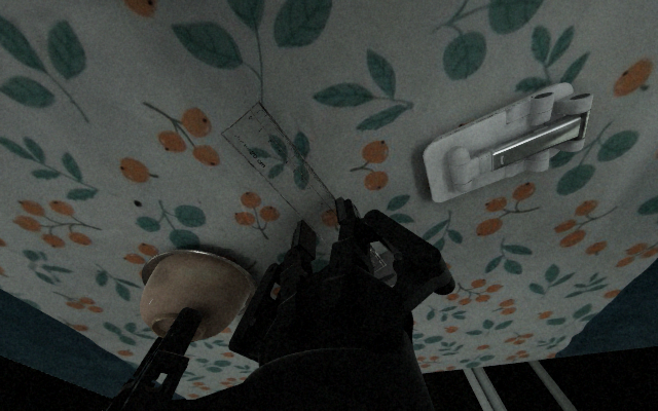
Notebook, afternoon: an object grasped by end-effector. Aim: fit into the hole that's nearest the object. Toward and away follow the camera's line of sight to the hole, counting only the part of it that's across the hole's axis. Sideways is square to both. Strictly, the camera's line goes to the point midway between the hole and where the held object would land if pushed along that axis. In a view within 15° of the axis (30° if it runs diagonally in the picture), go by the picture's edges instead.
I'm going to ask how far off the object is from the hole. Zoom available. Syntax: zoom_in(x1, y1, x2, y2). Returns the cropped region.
zoom_in(300, 200, 410, 310)
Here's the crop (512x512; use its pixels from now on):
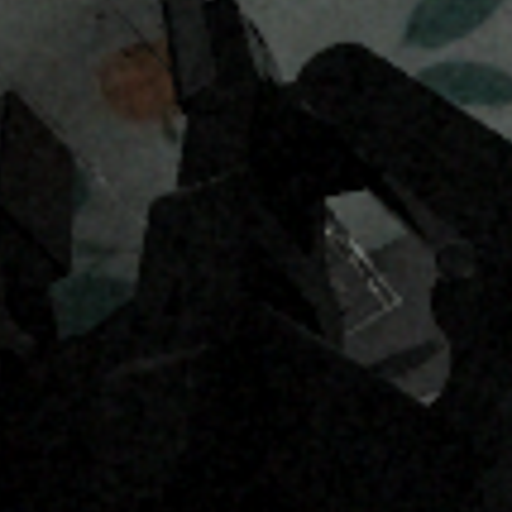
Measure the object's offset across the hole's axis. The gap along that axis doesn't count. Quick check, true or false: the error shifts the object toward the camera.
False
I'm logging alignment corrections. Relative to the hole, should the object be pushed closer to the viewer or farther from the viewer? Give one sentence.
It should be pushed closer to the viewer.
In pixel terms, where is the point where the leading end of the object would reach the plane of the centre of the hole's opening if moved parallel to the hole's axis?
[345, 341]
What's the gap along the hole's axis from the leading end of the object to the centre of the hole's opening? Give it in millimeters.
1 mm
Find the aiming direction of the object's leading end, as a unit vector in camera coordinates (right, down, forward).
[0.56, 0.68, 0.47]
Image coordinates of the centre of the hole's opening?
[373, 375]
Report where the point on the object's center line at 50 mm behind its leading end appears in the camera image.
[247, 229]
